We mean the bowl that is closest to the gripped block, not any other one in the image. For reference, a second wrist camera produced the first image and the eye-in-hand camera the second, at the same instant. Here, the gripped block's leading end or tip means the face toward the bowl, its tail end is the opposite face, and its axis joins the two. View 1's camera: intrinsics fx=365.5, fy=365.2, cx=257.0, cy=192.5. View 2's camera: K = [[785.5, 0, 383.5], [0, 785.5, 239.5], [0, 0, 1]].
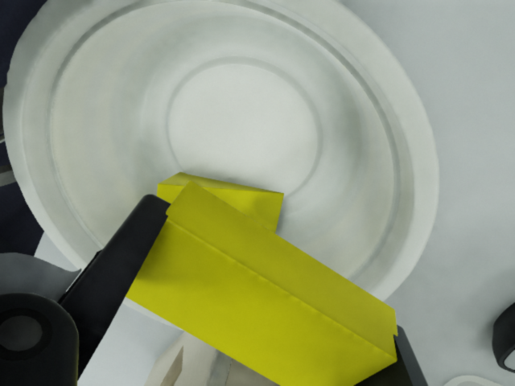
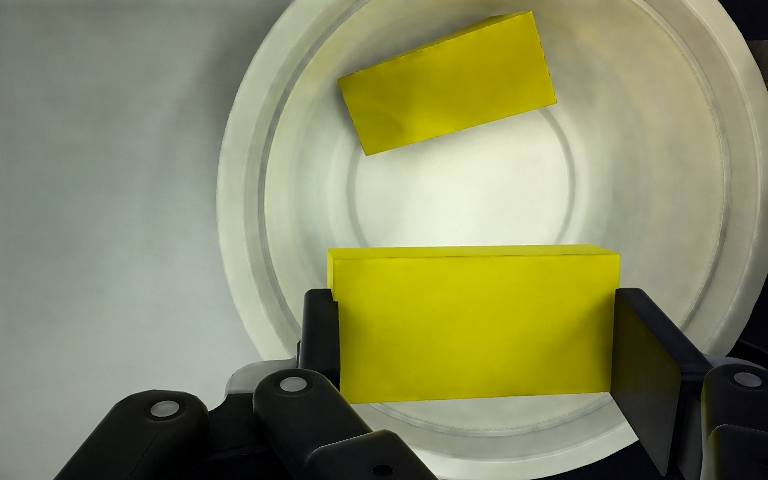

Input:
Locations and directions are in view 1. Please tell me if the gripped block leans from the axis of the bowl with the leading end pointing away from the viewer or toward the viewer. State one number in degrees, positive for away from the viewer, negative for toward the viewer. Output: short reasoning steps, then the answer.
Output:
If it were straight, the gripped block would be seen about 47° from end-on
It's seen about 47° from end-on
Its tail end leans 47 - 47 = 0°
=> 0

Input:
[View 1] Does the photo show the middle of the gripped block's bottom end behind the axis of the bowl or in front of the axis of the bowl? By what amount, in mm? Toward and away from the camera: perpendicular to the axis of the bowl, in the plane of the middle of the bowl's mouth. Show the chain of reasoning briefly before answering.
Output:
View 1: leading end at (264, 279), bowl at (204, 207)
View 2: leading end at (461, 312), bowl at (512, 207)
Let g be the gap along the axis, d the offset away from view 1's camera, and s the offset to the right in view 1
s ≈ 25.1 mm
In view 1 it looks 8.9 mm out along the axis: 0.64 g + 0.76 d - 0.11 s = 8.9
In view 2 it looks -2.4 mm out along the axis: 0.31 g - 0.5 d - 0.81 s = -2.4
Solving: g = 35.0 mm, d = -14.1 mm
=> 14.1 mm in front

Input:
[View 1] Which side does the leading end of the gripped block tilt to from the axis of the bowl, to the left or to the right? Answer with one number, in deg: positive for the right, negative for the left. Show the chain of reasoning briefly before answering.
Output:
Leading end at (264, 279)
10 mm back along its center line: (256, 309)
If it were straight, that would be at (257, 309)
The difference has a component of 1.0 px to the left
At about 4.2 px/mm, that's 1.0 / 4.2 = 0.2 mm
Its tail end leans asin(0.2 / 10) = 1° that way, so its leading end points to the right
=> +1
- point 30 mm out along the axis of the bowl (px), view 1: (172, 265)
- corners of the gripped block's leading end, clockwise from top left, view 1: (190, 178), (395, 309), (323, 357), (146, 252)
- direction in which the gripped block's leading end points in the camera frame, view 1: [0.22, -0.53, 0.82]
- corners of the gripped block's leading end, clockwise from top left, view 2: (327, 247), (591, 243), (586, 371), (327, 382)
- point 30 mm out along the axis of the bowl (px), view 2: (550, 221)
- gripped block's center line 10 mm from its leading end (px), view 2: (473, 322)
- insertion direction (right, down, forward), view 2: [-0.13, -0.15, 0.98]
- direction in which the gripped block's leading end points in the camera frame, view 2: [-0.15, -0.13, 0.98]
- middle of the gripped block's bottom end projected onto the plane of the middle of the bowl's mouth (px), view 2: (431, 280)
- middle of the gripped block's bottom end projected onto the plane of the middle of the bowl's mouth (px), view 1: (283, 203)
